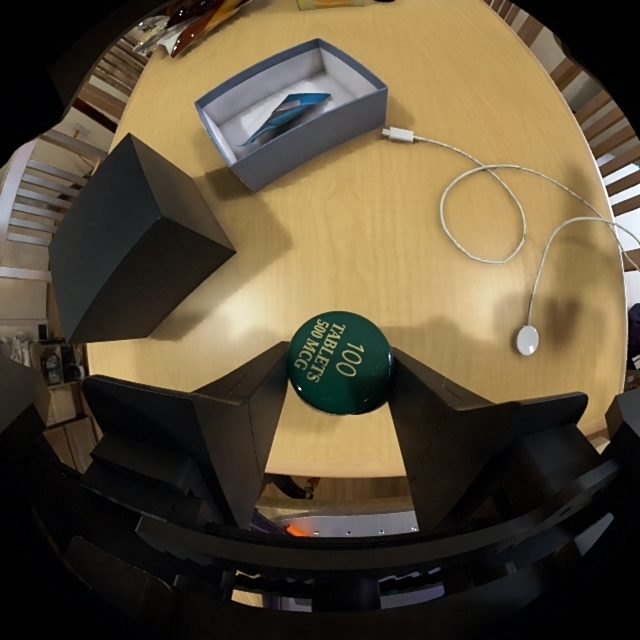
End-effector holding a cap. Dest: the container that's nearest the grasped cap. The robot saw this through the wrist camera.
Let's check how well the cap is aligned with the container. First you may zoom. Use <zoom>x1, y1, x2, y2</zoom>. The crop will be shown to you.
<zoom>240, 300, 410, 470</zoom>
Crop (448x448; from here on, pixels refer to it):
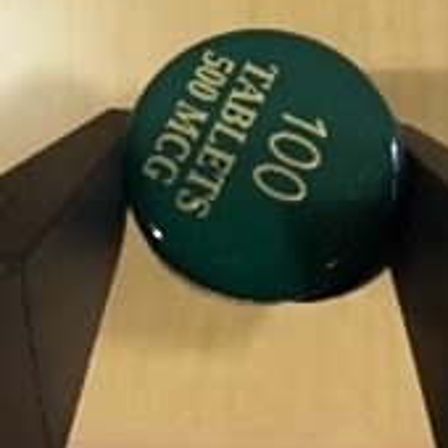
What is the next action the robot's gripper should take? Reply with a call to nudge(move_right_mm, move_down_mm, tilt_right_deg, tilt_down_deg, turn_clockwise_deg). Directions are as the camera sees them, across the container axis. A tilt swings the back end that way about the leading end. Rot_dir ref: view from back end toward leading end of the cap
nudge(7.1, 9.1, -10, 24, 0)
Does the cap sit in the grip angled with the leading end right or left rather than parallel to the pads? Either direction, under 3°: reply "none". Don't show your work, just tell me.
none
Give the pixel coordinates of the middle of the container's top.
(301, 222)
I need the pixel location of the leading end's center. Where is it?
(255, 184)
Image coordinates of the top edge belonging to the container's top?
(302, 135)
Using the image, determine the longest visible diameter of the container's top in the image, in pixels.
173
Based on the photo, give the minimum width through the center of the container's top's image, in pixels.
166
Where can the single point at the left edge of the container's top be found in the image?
(214, 219)
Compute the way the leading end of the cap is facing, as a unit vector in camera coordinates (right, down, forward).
[-0.02, 0.41, 0.91]
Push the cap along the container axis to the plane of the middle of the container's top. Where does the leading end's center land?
(262, 171)
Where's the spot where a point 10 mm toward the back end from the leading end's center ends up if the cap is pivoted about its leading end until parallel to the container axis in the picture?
(249, 197)
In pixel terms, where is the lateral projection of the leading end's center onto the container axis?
(299, 239)
